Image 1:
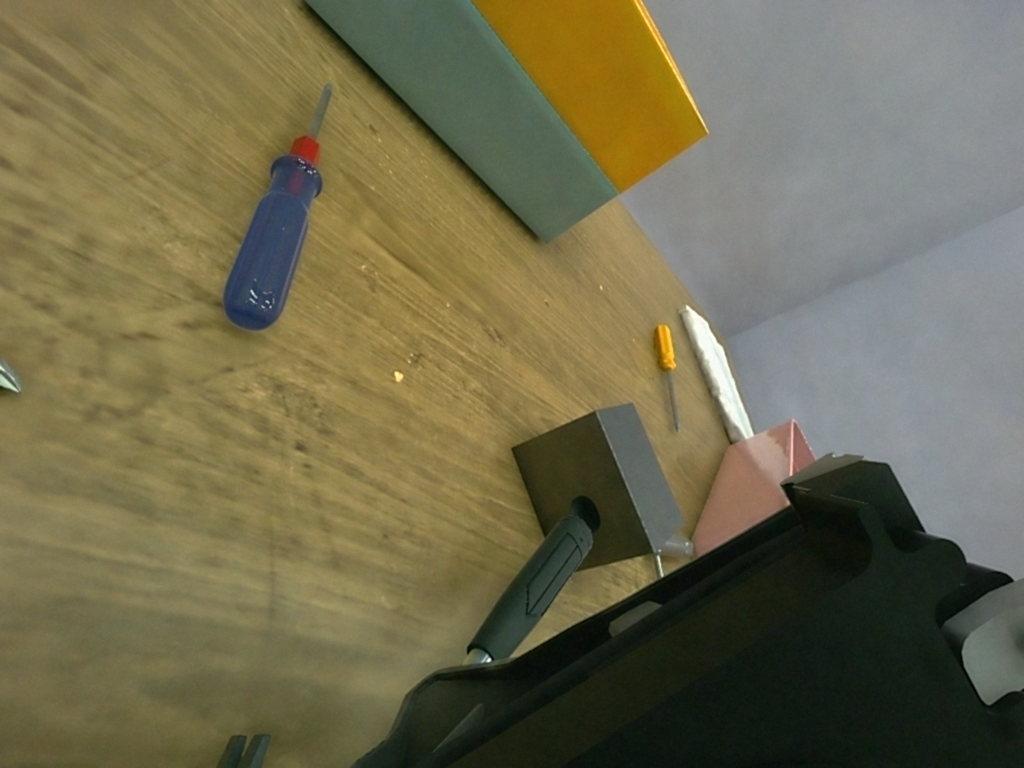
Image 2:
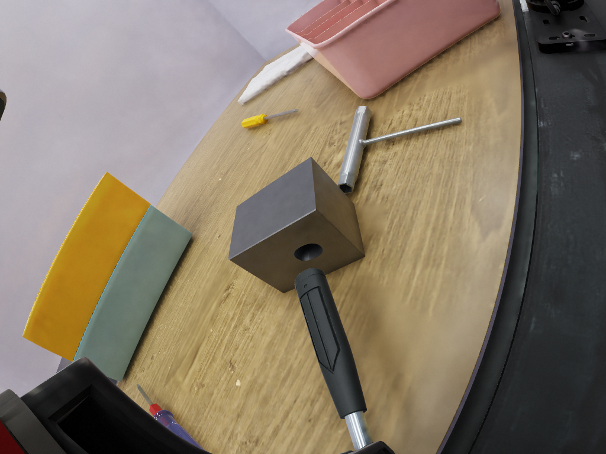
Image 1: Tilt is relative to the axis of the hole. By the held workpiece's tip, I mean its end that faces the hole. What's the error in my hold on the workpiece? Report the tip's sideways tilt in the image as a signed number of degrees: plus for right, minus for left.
-4°
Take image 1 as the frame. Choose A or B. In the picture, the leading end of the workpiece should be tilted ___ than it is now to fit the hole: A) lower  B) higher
A
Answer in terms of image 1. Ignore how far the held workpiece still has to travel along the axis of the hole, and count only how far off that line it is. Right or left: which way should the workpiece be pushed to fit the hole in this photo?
It should be pushed to the left.
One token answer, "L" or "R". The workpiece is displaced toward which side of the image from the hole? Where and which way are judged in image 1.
R
